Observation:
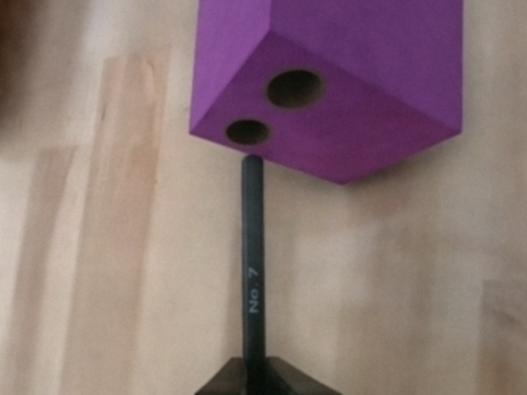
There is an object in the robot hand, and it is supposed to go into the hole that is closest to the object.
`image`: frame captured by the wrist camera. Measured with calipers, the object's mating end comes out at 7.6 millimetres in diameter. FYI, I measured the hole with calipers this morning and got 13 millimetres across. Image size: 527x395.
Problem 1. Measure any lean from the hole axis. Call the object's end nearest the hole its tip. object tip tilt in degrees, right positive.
-4

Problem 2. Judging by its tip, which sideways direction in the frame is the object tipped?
Left

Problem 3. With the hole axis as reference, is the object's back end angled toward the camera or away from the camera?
Away

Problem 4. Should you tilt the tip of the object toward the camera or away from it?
away

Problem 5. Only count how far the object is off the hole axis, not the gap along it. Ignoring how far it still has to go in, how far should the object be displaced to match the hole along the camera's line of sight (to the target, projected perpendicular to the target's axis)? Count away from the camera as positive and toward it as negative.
-2.8 mm

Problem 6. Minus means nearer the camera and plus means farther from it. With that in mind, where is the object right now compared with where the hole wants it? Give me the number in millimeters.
+2.8 mm
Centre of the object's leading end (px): [252, 155]
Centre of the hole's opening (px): [247, 133]
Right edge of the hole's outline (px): [269, 133]
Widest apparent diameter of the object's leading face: 22 px
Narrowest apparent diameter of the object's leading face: 8 px
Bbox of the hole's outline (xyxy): [225, 119, 269, 144]
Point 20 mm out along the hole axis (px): [243, 197]
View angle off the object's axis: 71 degrees
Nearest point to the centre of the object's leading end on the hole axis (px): [246, 149]
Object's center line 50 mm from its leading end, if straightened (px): [241, 317]
